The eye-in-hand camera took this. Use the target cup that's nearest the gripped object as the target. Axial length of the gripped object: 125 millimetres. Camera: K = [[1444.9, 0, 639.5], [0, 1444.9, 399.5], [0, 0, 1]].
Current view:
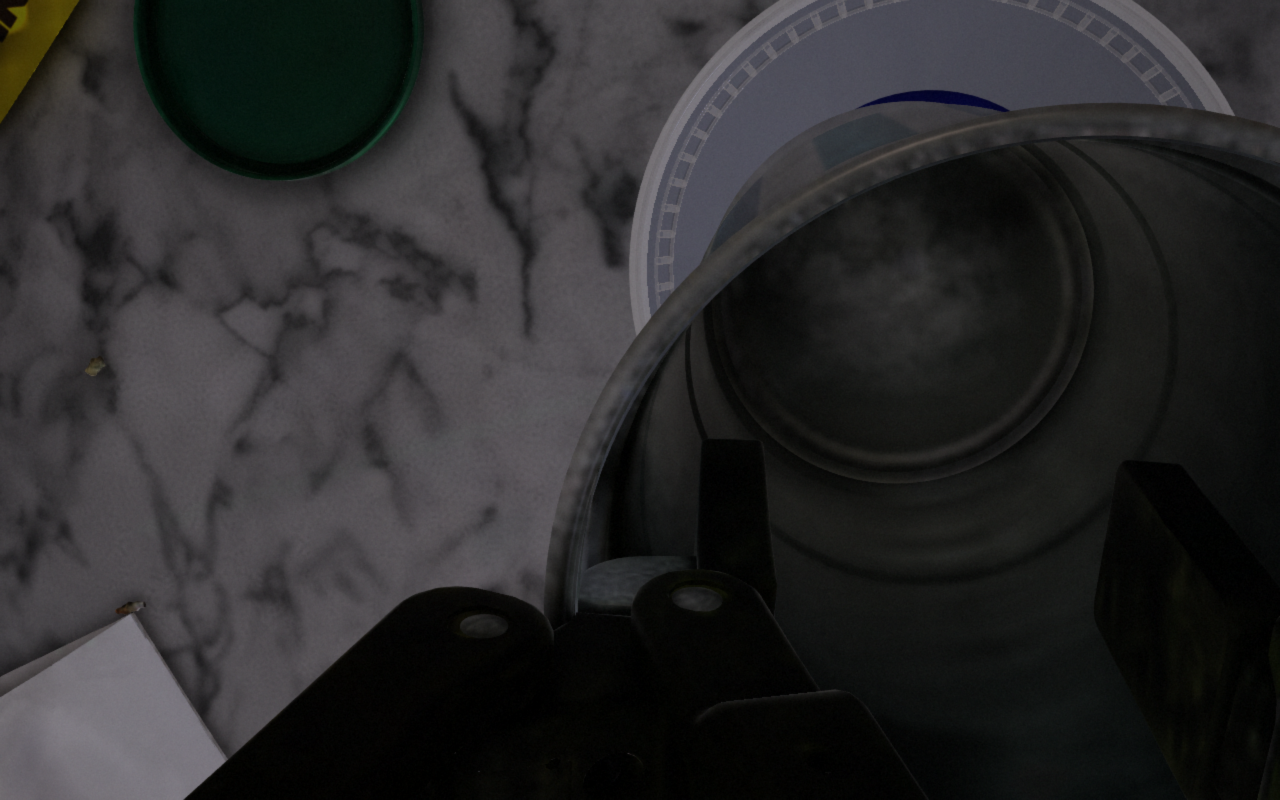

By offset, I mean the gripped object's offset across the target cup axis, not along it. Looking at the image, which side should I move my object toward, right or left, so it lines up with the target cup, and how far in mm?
Right, 7.0 mm

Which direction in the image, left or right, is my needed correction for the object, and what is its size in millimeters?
Right, 7.0 mm

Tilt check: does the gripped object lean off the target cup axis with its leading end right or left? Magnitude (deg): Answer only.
7° left

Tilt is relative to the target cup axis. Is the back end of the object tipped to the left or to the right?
right

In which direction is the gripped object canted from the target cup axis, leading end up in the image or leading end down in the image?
up

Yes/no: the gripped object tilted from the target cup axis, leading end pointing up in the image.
yes

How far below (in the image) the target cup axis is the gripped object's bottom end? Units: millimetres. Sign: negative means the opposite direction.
4.0

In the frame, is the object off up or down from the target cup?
down
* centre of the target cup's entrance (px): [938, 270]
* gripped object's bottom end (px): [900, 299]
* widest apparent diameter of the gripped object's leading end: 384 px
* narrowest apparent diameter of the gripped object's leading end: 365 px
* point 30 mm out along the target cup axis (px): [944, 278]
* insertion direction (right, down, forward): [0.17, -0.13, 0.98]
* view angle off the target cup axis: 3°
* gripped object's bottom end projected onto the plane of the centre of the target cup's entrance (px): [899, 292]
